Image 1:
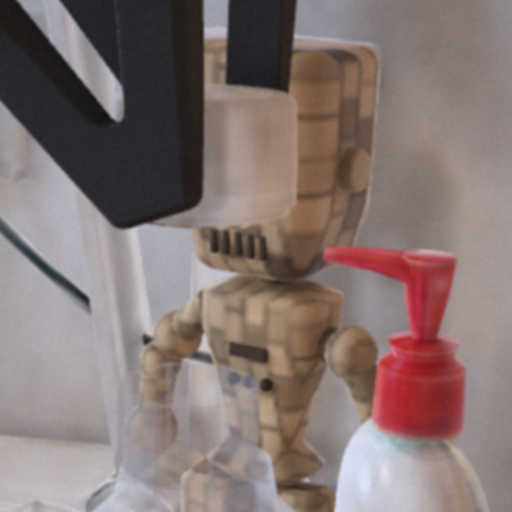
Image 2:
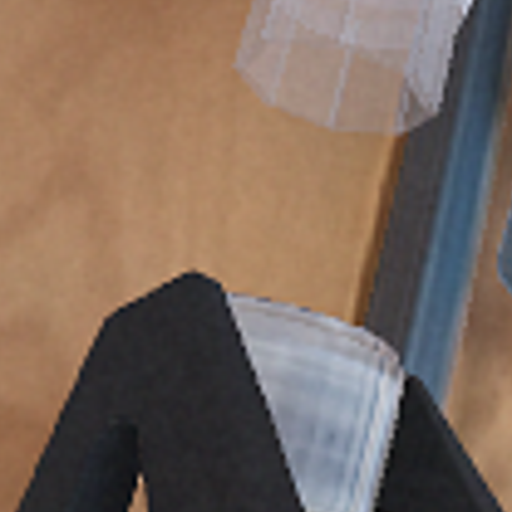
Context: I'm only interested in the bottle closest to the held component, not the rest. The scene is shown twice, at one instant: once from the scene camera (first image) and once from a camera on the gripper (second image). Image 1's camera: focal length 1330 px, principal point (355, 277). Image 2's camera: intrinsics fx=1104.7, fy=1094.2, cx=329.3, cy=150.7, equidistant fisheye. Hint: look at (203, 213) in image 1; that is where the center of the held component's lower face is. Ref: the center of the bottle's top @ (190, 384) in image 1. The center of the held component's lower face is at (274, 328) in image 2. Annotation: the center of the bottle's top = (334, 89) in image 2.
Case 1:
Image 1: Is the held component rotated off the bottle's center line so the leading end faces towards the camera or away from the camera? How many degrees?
Towards, 1 deg
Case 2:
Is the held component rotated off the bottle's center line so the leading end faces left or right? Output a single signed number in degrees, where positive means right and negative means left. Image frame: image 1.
1
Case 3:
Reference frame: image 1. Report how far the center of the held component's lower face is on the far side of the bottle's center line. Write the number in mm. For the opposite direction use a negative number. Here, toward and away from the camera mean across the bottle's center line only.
1
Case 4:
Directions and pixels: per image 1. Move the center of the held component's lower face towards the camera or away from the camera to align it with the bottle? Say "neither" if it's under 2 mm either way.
neither
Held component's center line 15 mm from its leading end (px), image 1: (205, 118)
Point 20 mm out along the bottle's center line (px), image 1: (193, 266)
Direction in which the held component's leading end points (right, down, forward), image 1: [-0.04, 0.97, 0.23]
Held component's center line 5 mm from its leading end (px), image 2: (263, 372)
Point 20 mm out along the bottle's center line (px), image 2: (291, 250)
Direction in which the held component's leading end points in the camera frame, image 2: [0.22, -0.90, 0.38]
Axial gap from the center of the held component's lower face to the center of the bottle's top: 29 mm
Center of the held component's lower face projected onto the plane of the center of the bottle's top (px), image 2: (336, 95)
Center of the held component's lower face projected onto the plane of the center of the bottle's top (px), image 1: (199, 383)
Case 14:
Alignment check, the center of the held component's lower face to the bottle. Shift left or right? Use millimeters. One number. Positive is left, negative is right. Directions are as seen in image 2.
0
